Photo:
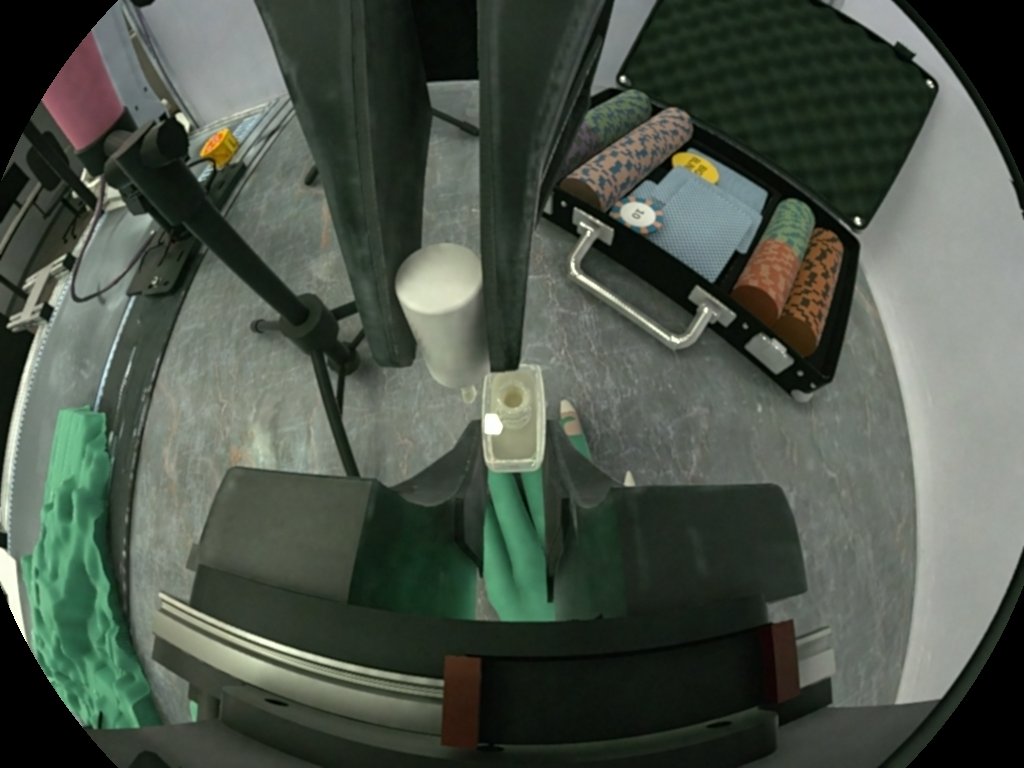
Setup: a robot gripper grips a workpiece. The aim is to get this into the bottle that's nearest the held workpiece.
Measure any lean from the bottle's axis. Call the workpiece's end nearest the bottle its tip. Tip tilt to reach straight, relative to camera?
3° away from the camera.
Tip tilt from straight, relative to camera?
3° toward the camera.
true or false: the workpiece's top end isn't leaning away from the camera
false
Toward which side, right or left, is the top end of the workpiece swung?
right
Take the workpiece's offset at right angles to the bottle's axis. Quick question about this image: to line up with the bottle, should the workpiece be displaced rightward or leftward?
It should be displaced rightward.
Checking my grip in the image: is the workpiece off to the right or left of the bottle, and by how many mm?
Left, 12.7 mm
